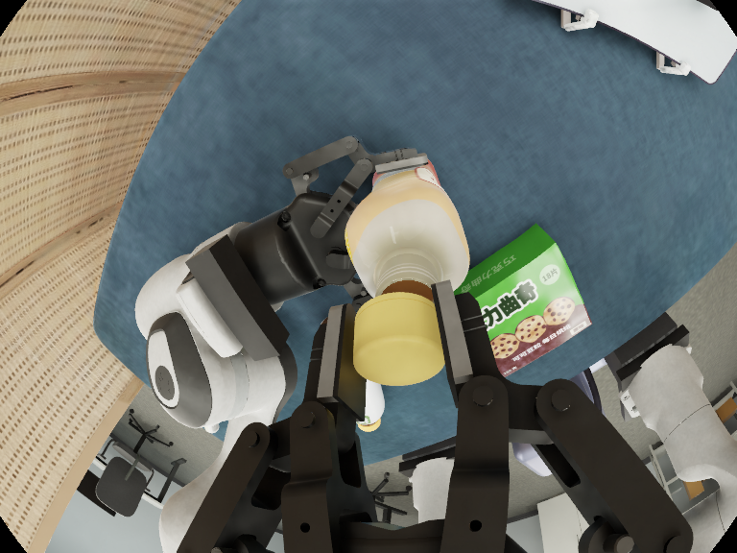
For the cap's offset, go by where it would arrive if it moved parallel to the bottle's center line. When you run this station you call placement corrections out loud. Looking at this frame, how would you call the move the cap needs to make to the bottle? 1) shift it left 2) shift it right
2
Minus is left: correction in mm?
4 mm
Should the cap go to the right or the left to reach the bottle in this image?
The right
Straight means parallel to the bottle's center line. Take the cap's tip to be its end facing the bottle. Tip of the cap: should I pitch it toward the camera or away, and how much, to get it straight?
Away, 12.4°
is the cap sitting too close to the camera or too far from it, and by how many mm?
too far from the camera, 2 mm
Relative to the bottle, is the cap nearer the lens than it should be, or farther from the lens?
Farther
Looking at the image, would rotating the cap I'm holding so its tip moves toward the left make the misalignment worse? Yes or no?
Yes
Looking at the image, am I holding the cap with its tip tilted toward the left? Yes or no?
Yes
